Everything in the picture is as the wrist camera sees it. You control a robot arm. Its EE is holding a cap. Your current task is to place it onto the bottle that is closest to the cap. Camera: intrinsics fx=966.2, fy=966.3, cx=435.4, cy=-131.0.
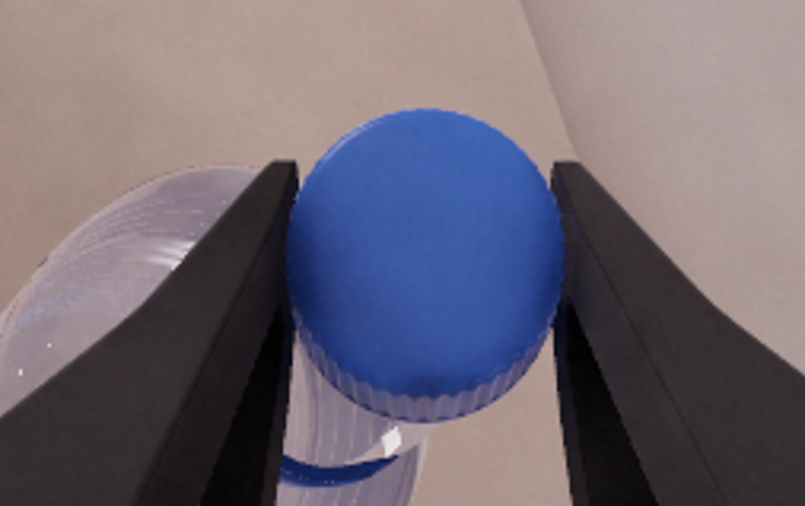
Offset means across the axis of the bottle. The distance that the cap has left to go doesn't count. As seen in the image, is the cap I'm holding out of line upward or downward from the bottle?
upward

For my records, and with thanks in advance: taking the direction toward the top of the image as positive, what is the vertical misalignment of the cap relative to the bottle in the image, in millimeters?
+3.1 mm

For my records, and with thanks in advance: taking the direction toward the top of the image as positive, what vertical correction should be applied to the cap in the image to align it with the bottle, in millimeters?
-3.1 mm

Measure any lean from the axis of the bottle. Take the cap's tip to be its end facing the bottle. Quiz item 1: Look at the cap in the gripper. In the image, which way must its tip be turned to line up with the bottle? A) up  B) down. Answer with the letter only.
A

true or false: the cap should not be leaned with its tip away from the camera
true

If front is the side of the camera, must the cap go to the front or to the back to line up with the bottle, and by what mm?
To the front, 4.1 mm.

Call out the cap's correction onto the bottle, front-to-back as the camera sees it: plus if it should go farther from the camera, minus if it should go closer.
-4.1 mm
